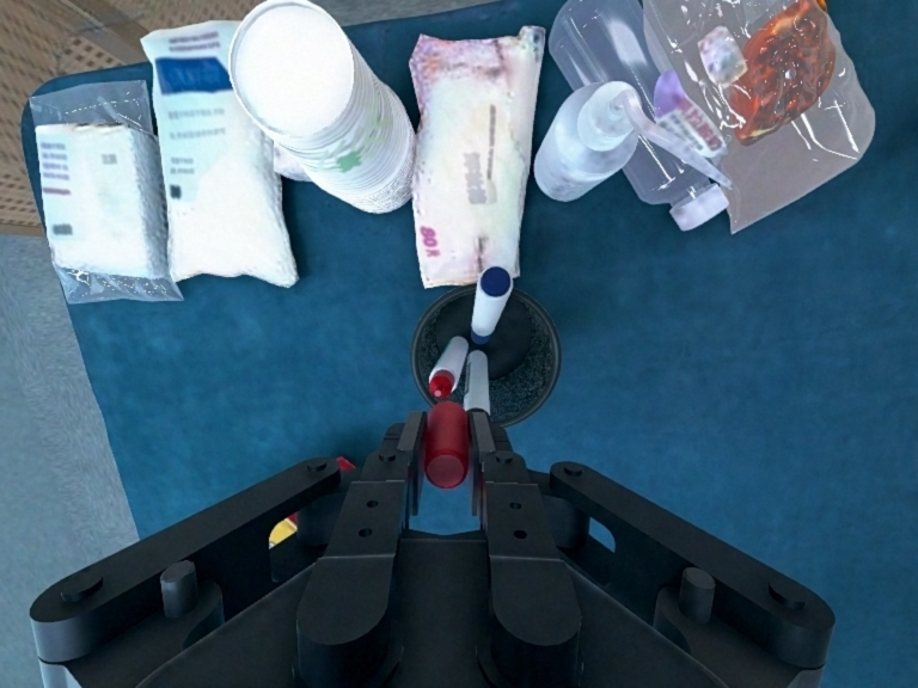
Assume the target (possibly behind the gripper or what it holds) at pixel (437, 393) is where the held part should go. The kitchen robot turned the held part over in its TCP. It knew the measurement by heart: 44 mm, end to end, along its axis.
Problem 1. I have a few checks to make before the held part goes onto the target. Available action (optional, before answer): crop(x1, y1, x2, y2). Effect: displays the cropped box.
crop(380, 350, 500, 470)
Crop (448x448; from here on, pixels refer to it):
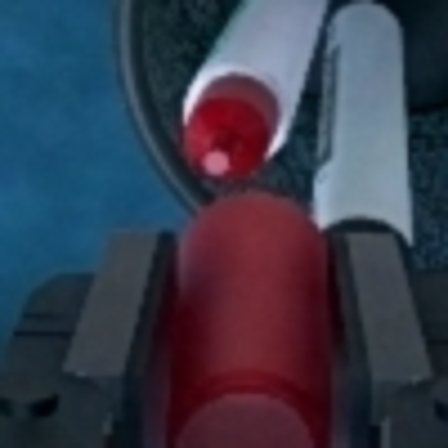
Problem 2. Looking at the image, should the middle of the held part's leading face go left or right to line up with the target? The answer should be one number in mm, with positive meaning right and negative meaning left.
-7.5
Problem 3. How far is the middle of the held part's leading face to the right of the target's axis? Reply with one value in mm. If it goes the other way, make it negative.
7.5
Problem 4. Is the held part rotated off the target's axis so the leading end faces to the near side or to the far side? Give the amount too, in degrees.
1° to the far side
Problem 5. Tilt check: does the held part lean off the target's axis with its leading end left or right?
left
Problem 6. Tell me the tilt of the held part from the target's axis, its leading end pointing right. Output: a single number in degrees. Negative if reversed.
-3
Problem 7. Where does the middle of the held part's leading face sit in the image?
[253, 263]
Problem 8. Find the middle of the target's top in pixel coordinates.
[216, 162]
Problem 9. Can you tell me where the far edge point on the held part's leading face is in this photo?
[235, 332]
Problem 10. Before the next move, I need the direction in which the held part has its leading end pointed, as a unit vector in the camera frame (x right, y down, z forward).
[-0.02, -0.18, 0.98]
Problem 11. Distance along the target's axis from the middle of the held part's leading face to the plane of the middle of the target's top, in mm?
28.9 mm
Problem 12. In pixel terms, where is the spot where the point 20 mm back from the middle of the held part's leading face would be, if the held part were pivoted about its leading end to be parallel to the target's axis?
[238, 337]
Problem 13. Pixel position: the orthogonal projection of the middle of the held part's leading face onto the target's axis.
[192, 240]
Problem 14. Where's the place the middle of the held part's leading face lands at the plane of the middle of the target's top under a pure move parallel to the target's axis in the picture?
[269, 182]
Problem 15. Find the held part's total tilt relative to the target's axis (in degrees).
4
